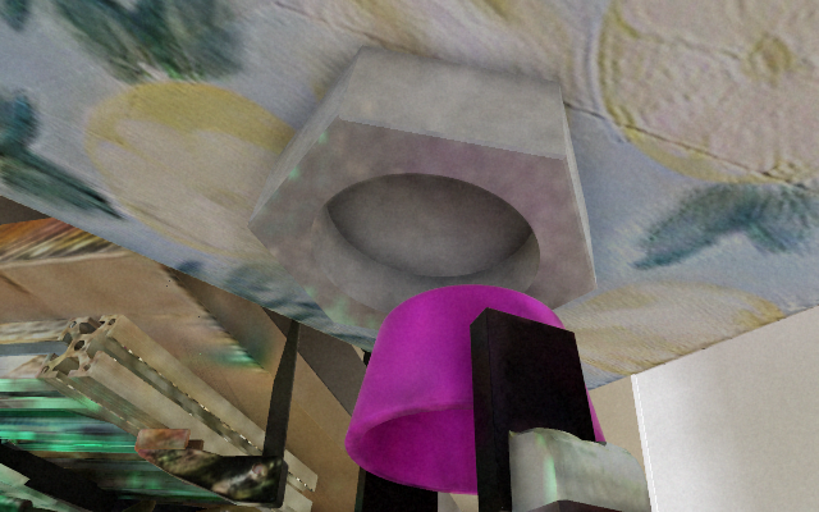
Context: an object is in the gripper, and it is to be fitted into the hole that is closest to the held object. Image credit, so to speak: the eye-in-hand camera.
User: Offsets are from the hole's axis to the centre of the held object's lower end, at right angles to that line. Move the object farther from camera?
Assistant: No
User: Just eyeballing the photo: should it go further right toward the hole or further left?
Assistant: It should go further left.
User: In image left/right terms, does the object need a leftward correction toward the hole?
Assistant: Yes
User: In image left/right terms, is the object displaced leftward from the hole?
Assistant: No
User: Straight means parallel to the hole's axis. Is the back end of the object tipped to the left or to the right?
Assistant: right
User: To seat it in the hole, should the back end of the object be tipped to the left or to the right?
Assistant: left
